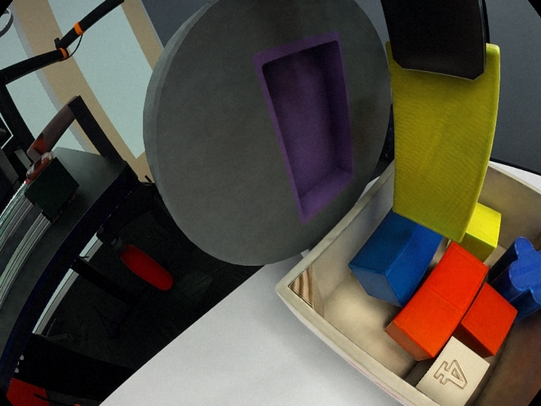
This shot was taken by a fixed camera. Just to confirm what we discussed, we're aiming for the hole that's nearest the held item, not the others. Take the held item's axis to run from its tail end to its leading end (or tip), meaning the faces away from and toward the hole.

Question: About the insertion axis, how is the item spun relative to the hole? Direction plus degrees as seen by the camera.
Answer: CW 3°
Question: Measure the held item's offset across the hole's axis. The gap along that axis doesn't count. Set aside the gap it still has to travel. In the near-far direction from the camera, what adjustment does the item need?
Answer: Move it nearer the camera.
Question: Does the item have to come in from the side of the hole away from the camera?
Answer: Yes
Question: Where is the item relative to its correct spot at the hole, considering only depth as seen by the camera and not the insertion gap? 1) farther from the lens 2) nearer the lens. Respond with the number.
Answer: 1
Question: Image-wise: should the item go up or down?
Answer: Down
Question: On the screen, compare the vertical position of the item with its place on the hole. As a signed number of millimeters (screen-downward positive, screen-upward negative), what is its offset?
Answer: -13.5 mm
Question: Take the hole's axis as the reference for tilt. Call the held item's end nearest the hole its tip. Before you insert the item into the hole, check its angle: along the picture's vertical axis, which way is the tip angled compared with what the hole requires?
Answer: Down
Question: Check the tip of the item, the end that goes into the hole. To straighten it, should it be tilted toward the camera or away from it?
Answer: Toward the camera
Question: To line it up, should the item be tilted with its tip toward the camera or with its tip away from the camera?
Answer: Tilt it 3° with its tip toward the camera.
